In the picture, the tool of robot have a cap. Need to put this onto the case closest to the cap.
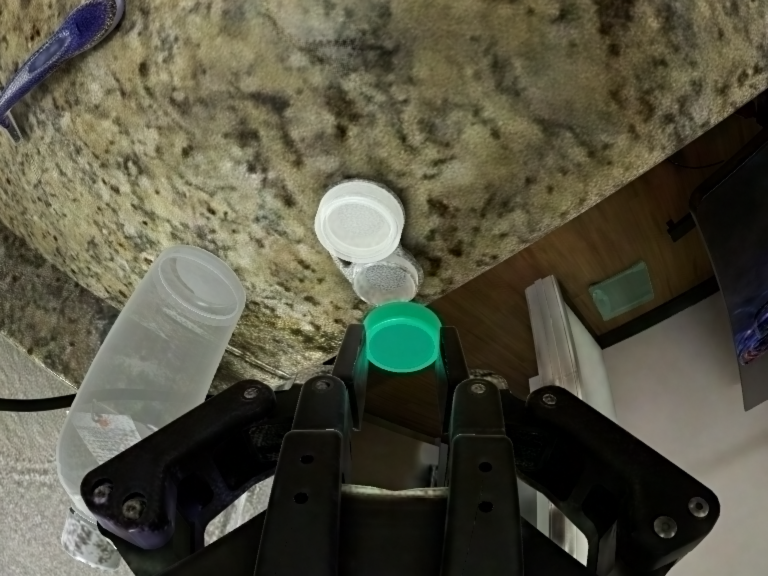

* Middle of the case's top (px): [384, 286]
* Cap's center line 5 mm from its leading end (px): [401, 341]
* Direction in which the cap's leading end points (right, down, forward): [0.06, -0.59, 0.80]
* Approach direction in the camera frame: [0.11, -0.75, 0.66]
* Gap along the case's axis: 18.4 mm
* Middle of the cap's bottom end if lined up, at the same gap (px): [378, 323]
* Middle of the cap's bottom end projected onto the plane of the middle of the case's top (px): [405, 296]
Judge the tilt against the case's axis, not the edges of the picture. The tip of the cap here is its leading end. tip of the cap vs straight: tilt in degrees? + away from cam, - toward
+12°
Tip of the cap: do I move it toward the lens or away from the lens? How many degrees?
Toward the lens, 12°
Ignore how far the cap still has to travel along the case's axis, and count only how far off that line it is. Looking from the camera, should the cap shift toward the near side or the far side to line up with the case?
Near side
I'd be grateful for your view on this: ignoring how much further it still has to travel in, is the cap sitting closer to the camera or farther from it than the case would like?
farther
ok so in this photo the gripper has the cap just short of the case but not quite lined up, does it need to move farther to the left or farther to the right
farther to the left
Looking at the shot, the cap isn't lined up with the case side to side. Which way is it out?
Right
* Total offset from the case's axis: 10.3 mm
